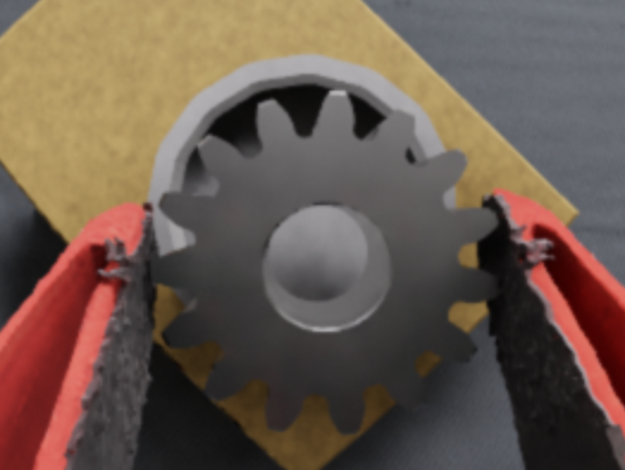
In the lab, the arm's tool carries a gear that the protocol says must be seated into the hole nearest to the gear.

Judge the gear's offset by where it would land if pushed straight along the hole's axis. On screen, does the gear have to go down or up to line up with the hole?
Up
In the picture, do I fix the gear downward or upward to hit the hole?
Fix it upward in the picture.
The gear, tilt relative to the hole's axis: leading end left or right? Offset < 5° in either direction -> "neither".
neither
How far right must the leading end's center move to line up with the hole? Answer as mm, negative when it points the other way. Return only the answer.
-2.3
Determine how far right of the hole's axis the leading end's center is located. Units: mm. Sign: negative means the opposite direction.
2.3
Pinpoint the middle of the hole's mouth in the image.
(302,207)
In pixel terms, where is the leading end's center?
(317,253)
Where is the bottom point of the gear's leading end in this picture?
(317,387)
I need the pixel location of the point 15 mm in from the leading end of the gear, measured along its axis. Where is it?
(322,260)
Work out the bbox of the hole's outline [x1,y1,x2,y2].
[168, 74, 436, 338]
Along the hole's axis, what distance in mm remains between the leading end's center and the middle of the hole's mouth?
Unclear from nearly end-on: about 5 to 18 mm. A side view would help.
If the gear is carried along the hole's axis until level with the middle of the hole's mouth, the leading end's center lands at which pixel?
(316,249)
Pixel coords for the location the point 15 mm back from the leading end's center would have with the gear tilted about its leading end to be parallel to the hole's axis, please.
(319,263)
